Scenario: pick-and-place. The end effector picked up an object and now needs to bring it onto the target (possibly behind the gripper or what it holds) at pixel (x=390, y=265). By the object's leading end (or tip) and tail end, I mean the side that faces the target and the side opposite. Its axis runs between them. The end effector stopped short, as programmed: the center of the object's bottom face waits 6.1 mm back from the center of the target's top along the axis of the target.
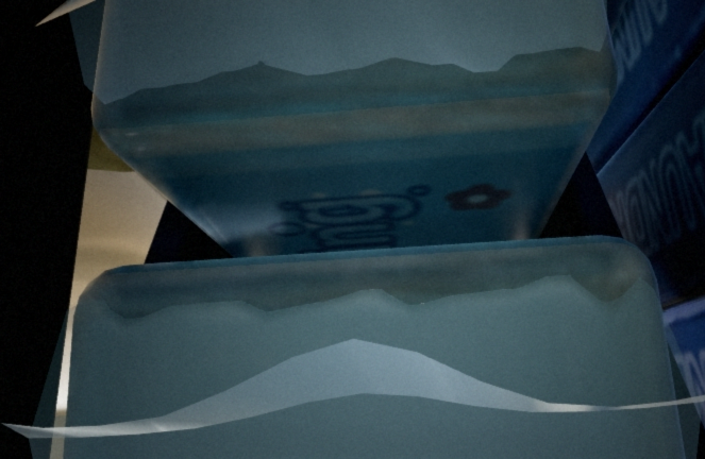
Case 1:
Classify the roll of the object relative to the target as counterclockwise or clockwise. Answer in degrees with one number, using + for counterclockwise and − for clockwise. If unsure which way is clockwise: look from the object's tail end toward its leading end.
-1
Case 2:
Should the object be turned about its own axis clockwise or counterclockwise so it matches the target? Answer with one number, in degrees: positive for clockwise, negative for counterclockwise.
-1
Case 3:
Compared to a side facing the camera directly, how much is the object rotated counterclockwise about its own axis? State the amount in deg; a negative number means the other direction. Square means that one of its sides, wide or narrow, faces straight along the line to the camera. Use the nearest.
3
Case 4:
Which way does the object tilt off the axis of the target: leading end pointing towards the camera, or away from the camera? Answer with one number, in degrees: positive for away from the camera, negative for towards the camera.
-6
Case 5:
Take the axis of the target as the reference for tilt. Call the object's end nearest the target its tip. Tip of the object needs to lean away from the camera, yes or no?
Yes
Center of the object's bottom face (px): (390, 302)
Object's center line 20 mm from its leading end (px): (396, 430)
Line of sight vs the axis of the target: 74 deg
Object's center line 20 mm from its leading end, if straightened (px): (397, 431)
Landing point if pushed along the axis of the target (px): (388, 266)
